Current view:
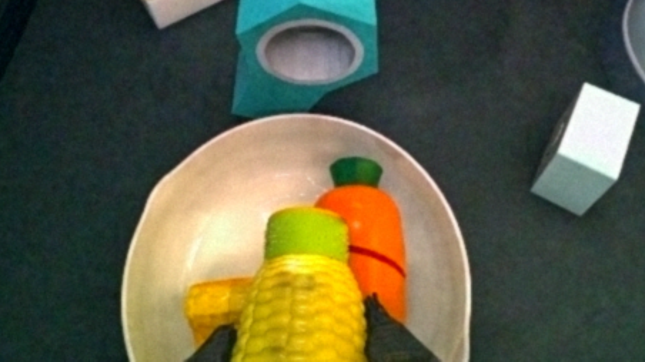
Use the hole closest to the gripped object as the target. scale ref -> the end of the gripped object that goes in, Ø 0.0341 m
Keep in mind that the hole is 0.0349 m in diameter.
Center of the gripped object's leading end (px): (307, 222)
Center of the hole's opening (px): (309, 54)
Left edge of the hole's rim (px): (264, 54)
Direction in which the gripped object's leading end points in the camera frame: [0.03, -0.78, 0.63]
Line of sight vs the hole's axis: 52.5°
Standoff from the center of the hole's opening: 64 mm
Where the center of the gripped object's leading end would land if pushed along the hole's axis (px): (309, 58)
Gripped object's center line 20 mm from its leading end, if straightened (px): (306, 290)
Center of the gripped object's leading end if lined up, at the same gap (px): (308, 219)
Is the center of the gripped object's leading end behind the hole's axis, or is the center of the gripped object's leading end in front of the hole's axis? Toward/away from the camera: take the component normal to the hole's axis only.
Behind
